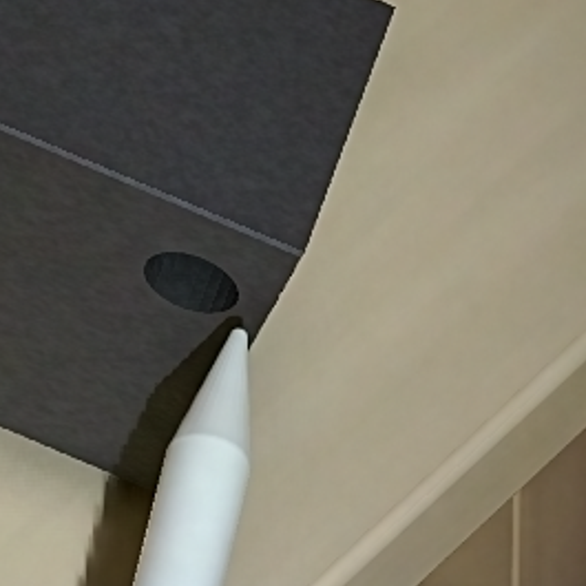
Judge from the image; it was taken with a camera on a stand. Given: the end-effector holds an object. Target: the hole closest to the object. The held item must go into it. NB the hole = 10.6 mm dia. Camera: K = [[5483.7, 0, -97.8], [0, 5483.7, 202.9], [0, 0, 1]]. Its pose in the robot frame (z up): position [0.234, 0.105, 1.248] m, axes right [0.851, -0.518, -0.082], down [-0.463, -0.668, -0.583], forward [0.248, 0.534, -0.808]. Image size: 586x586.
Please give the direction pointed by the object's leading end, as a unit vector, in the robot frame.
[0.70, 0.71, -0.05]

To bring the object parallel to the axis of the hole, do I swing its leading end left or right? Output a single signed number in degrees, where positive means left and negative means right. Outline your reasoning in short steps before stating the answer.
Leading end at [239, 331]
20 mm back along its center line: [202, 483]
If it were straight, that would be at [182, 484]
The difference has a component of 18.5 px right
At about 9.71 px/mm, that's 18.5 / 9.71 = 1.9 mm
Its rear end leans asin(1.9 / 20) = 5° that way, so its leading end points left
Answer: -5

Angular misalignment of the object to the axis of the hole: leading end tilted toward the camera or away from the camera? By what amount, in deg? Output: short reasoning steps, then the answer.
If it were straight, the object would be seen about 58° from end-on
It's seen about 54° from end-on
Its rear end leans 58 - 54 = 4° toward the camera, so its leading end points away from the camera
Answer: 4 degrees away

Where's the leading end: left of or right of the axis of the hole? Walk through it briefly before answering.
Leading end at [239, 331], hole at [191, 282]
Gap along the axis ≈ 5.5 mm
Pushed straight in, it lands at [255, 289]
Its miss has a component of 62.6 px right
Scale that way ≈ 9.45 px/mm
Offset = 62.6 / 9.45 = 6.6 mm
Answer: right

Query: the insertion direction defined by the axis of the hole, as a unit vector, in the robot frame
[0.77, 0.63, 0.00]

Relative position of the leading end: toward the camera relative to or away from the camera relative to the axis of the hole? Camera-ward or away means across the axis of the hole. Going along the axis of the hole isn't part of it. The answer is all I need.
toward

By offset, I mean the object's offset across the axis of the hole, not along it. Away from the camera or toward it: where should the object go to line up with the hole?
Away from it

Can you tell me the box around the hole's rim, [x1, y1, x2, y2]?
[143, 251, 238, 313]

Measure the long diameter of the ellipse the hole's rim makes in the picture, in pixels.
100

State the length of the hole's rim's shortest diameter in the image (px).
53

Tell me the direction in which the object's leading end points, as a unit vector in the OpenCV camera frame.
[0.23, -0.77, 0.59]

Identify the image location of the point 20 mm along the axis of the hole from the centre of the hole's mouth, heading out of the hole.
[133, 434]
